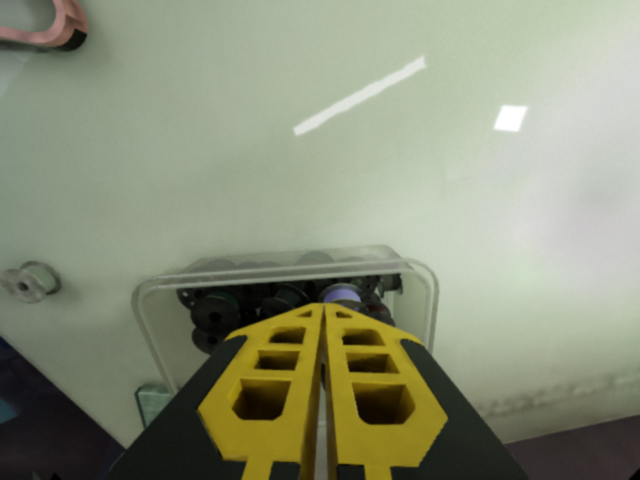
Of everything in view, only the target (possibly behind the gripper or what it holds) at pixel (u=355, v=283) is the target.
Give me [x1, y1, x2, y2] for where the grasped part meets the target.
[270, 240, 390, 360]
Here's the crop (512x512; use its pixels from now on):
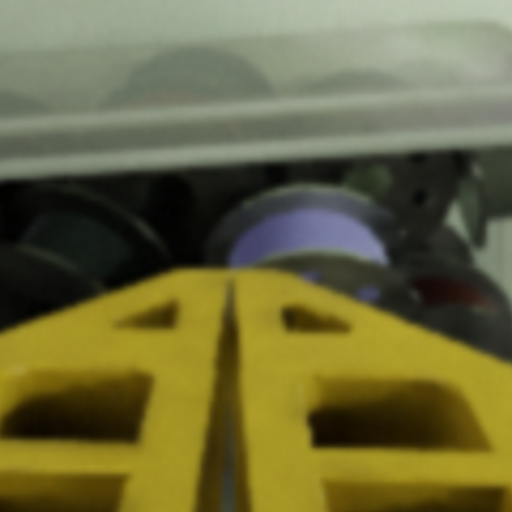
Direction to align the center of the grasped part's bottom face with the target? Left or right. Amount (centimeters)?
right, 0.79 cm
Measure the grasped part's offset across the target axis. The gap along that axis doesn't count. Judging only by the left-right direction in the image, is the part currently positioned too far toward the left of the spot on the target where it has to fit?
Yes
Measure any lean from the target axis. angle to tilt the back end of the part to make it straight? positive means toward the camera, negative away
+11.0°
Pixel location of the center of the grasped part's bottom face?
(306, 261)
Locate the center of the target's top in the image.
(366, 183)
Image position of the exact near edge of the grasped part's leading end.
(289, 186)
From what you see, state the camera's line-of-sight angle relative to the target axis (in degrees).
32.2°
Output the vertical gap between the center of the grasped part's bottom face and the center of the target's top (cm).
1.36 cm
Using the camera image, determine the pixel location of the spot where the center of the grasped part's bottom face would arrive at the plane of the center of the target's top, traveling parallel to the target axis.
(297, 190)
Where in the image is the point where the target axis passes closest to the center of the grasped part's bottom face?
(384, 254)
